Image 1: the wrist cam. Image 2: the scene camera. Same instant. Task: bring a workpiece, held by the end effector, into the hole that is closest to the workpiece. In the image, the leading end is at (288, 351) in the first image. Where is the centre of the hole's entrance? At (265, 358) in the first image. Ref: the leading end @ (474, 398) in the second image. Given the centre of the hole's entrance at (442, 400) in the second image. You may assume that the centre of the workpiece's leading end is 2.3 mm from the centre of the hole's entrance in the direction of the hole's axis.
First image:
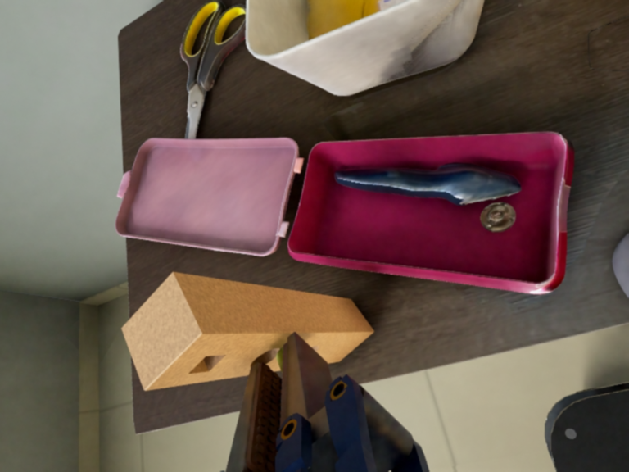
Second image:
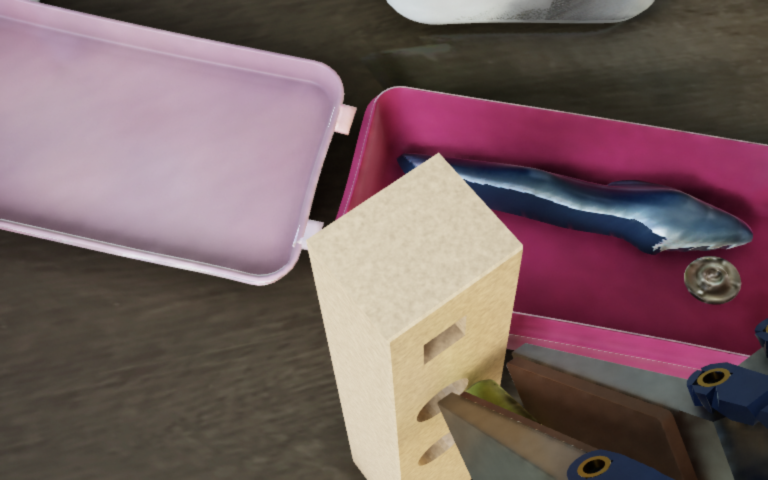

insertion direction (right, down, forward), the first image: [-0.53, -0.71, 0.48]
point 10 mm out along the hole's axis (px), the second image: (469, 433)
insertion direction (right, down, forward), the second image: [-0.59, -0.70, 0.39]
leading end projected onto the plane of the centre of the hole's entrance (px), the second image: (468, 391)
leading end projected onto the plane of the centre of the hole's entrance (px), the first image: (286, 347)

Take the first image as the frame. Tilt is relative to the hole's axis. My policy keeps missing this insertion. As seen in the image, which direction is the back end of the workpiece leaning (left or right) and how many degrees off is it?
Left, 7 degrees

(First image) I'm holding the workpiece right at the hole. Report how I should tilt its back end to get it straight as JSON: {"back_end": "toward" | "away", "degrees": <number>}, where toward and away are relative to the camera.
{"back_end": "away", "degrees": 15}

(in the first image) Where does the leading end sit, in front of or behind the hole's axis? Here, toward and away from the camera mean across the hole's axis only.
behind

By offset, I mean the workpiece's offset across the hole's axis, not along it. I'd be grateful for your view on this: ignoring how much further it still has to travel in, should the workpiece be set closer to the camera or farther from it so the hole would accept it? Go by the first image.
closer

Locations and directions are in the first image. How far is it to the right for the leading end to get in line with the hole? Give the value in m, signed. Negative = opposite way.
-0.011
